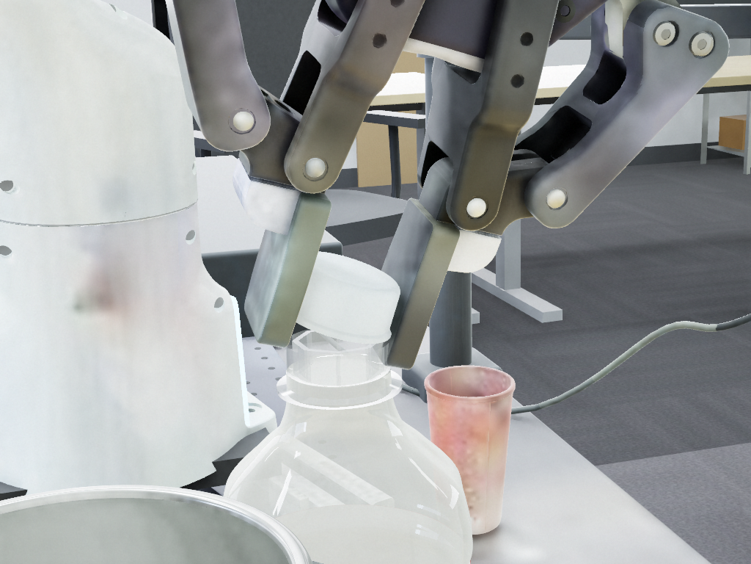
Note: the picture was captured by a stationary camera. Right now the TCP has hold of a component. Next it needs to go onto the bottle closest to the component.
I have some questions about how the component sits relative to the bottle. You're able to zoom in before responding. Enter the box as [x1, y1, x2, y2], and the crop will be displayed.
[230, 210, 410, 390]
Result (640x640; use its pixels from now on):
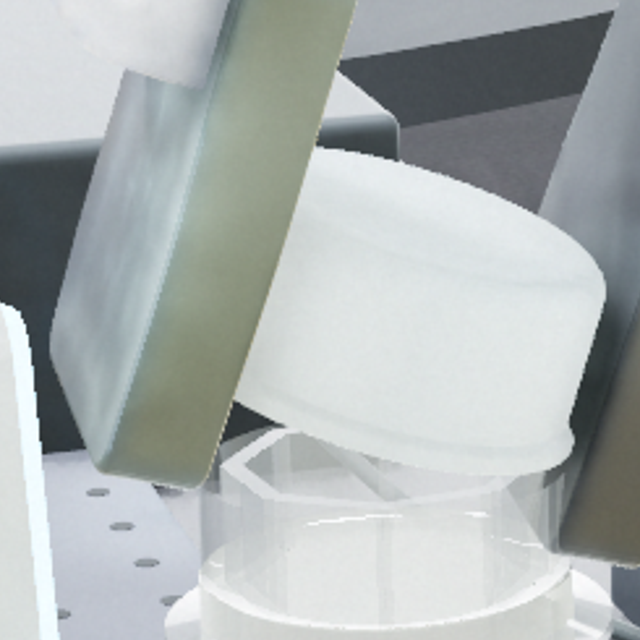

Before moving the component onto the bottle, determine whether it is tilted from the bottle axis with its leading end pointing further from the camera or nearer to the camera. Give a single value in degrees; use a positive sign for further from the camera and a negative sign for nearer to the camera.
3

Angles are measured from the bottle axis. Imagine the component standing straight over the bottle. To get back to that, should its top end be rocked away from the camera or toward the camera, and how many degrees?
Away from the camera, 3 degrees.

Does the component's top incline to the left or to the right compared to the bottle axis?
Right

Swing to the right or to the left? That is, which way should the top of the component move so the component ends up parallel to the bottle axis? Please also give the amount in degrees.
Left, 19°
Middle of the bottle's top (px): (382, 459)
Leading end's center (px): (368, 383)
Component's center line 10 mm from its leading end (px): (412, 247)
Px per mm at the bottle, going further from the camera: 4.4
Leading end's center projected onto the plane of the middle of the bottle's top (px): (371, 458)
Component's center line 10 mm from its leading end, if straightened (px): (362, 239)
